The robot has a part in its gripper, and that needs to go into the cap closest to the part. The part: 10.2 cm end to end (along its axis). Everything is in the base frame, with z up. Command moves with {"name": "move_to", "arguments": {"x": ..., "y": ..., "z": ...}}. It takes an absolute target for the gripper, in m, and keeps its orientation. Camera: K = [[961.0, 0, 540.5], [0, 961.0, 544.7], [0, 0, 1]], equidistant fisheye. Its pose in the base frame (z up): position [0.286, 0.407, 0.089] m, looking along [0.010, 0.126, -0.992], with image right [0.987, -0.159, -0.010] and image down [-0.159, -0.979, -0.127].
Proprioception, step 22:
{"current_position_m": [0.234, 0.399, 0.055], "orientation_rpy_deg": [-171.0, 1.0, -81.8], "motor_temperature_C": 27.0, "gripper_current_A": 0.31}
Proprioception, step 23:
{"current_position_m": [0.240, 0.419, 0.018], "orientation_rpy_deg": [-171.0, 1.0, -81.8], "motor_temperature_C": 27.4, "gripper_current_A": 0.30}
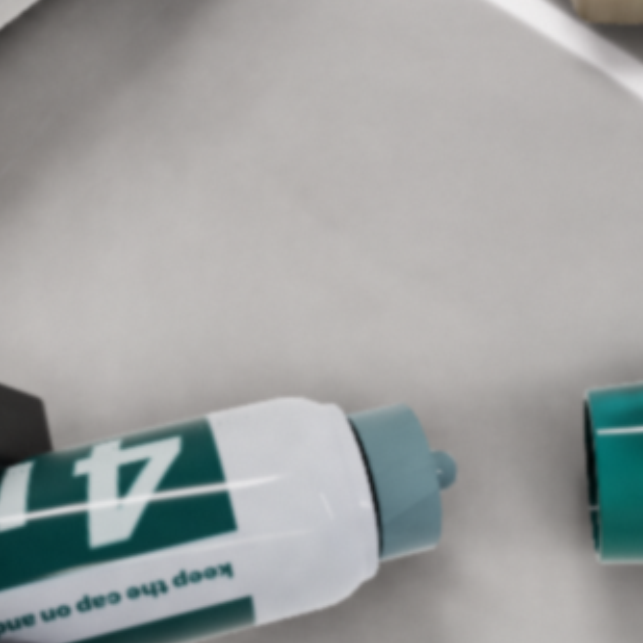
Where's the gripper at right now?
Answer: [0.240, 0.419, 0.018]
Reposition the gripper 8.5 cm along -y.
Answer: {"name": "move_to", "arguments": {"x": 0.240, "y": 0.334, "z": 0.018}}
